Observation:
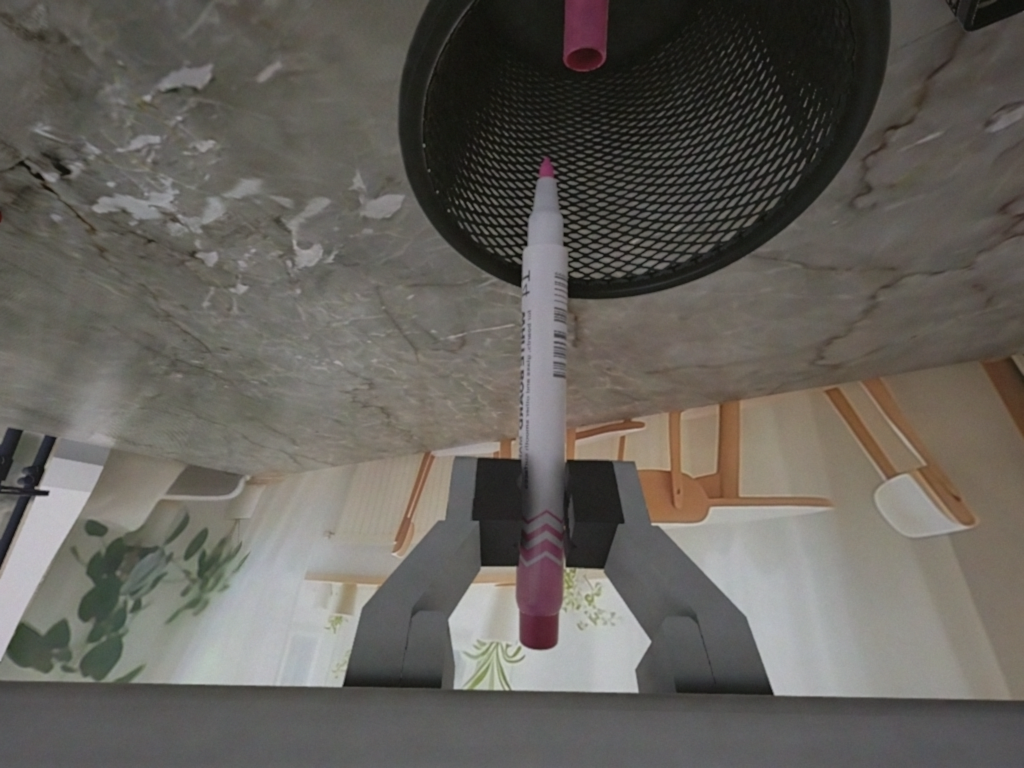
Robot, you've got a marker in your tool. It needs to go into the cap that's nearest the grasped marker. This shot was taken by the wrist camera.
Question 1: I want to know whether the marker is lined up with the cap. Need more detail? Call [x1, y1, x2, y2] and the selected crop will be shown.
[350, 0, 710, 360]
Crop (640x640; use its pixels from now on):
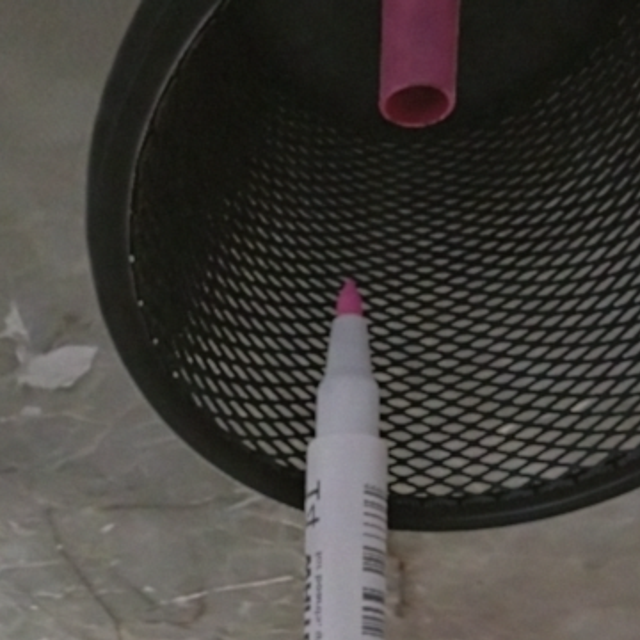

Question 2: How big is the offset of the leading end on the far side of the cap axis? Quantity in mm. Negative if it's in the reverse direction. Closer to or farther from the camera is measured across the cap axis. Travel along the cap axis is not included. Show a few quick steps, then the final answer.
Leading end at [350, 281], cap at [416, 105]
Gap along the axis ≈ 27.6 mm
Pushed straight in, it lands at [357, 71]
Its miss has a component of 35.4 px nearer to the camera
Scale that way ≈ 4.48 px/mm
Offset = 35.4 / 4.48 = 7.9 mm
Final answer: -7.9

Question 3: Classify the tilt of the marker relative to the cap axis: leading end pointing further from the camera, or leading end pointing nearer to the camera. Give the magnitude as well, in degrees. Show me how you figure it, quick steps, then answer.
If it were straight, the marker would be seen about 69° from end-on
It's seen about 58° from end-on
Its back end leans 69 - 58 = 11° nearer to the camera, so its leading end points further from the camera
Final answer: 11° further
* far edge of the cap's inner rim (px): [415, 124]
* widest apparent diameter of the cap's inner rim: 65 px
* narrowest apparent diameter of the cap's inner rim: 39 px
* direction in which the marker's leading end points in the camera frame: [0.02, -0.99, 0.11]
